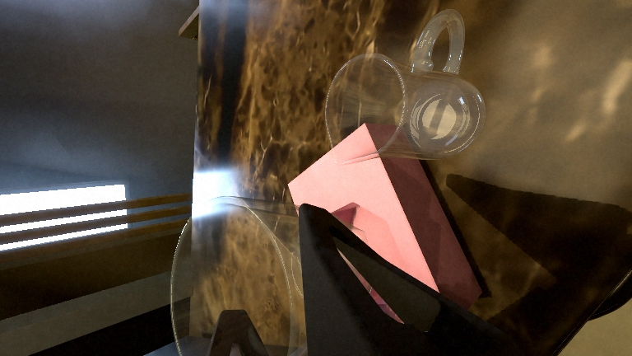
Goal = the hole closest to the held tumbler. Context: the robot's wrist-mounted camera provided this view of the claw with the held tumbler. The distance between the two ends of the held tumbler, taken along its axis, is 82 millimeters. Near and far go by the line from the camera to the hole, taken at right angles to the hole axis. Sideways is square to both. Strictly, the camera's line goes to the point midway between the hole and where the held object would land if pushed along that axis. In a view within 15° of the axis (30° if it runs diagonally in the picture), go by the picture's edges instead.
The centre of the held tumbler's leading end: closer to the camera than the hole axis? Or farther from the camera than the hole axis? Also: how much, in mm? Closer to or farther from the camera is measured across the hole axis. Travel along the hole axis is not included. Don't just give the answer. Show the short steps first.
Leading end at (333, 263), hole at (357, 253)
Gap along the axis ≈ 27.3 mm
Pushed straight in, it lands at (360, 251)
Its miss has a component of 4.0 px closer to the camera
Scale that way ≈ 1.0 px/mm
Offset = 4.0 / 1.0 = 4.0 mm
Answer: 4.0 mm closer
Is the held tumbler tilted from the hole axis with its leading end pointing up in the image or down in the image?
Down
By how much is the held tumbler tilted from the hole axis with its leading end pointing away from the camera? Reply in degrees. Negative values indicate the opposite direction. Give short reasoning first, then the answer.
If it were straight, the held tumbler would be seen about 51° from end-on
It's seen about 35° from end-on
Its back end leans 51 - 35 = 16° closer to the camera, so its leading end points farther from the camera
Answer: 16
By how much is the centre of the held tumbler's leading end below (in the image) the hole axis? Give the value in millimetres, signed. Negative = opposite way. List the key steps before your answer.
Leading end at (333, 263), hole at (357, 253)
Gap along the axis ≈ 27.3 mm
Pushed straight in, it lands at (360, 251)
Its miss has a component of 0.7 px up in the image
Scale that way ≈ 1.48 px/mm
Offset = 0.7 / 1.48 = 0.5 mm
Answer: -0.5
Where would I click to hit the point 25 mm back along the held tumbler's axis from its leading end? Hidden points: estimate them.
(308, 271)
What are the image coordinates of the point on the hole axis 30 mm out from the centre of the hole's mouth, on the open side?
(326, 267)
